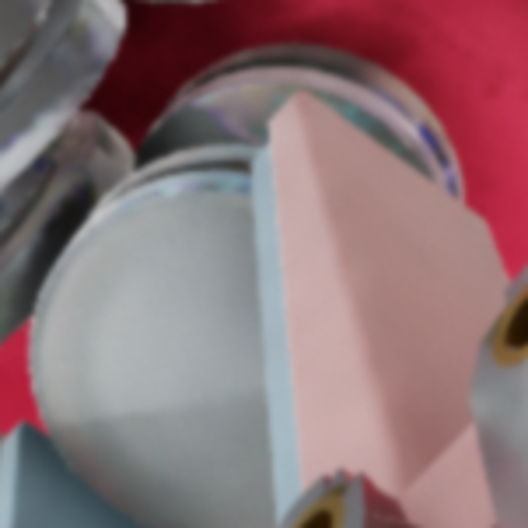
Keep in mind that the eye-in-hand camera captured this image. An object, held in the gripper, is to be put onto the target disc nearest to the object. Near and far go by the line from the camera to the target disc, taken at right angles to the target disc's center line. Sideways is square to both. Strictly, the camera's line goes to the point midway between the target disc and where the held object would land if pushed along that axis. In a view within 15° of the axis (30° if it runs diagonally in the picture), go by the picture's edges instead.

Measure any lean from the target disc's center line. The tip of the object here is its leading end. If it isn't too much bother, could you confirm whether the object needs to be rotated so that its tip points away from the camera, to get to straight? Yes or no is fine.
No
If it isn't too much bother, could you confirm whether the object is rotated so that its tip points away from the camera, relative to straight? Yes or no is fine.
Yes
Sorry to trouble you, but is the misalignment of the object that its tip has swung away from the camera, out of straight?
Yes
